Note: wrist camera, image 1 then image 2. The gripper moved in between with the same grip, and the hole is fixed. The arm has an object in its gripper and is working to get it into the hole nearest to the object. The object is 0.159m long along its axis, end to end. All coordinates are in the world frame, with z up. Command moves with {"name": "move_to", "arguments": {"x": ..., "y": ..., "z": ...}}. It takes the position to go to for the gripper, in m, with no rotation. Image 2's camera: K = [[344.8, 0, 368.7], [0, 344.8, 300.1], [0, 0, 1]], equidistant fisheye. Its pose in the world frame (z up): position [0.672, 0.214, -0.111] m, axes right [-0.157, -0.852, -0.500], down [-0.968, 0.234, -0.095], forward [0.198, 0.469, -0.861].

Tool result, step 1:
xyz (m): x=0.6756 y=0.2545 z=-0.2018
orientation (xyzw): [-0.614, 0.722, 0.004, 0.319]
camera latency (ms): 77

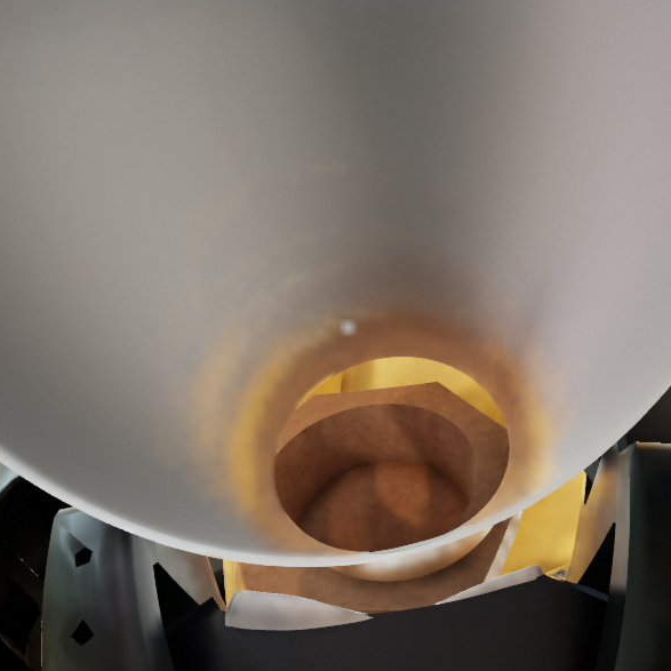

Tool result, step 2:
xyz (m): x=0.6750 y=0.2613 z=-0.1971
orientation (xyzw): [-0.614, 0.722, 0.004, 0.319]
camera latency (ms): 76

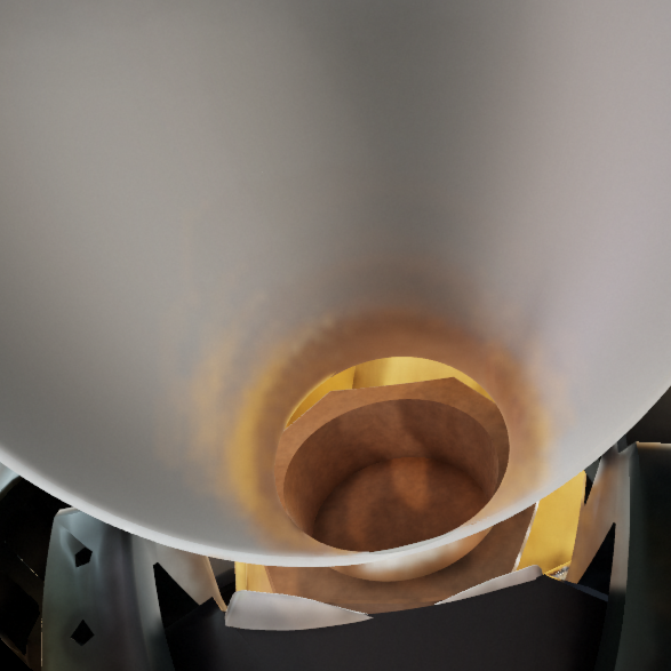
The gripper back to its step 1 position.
{"name": "move_to", "arguments": {"x": 0.6756, "y": 0.2545, "z": -0.2018}}
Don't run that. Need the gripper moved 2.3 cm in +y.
{"name": "move_to", "arguments": {"x": 0.6750, "y": 0.2843, "z": -0.1971}}
